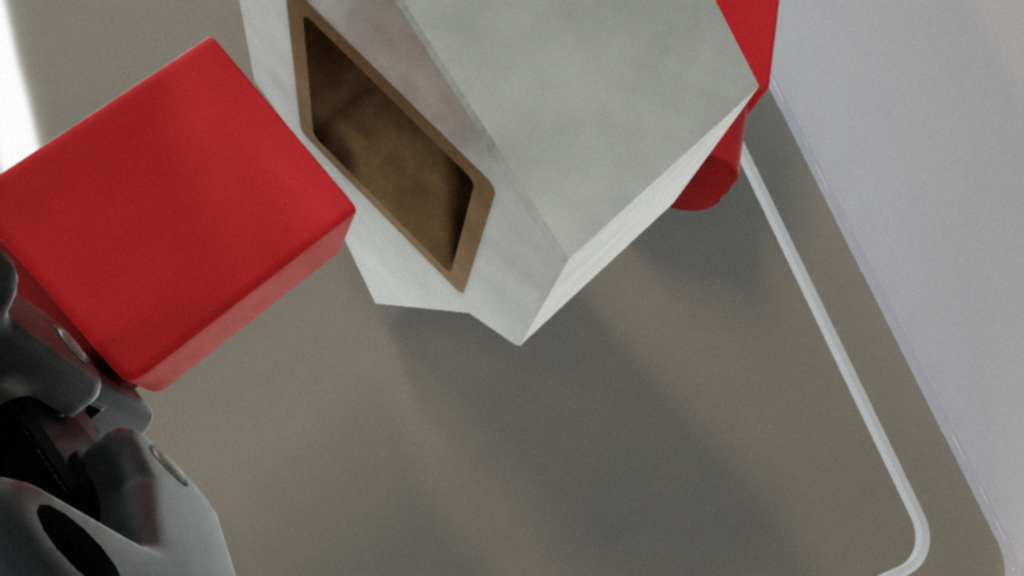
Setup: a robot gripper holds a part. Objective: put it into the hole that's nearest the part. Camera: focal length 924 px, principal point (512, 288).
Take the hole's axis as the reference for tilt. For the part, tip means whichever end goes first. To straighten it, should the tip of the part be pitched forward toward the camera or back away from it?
The tip should be pitched back away from the camera.
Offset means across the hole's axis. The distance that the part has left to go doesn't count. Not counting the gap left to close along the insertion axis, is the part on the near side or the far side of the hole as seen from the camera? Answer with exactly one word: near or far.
far
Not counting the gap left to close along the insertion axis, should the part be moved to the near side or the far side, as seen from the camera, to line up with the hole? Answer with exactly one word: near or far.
near
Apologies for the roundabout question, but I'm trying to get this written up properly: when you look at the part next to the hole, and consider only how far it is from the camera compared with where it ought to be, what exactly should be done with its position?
Move it closer to the camera
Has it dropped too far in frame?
No
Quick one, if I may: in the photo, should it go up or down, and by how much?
Down, 9 mm
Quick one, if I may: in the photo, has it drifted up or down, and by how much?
Up, 9 mm
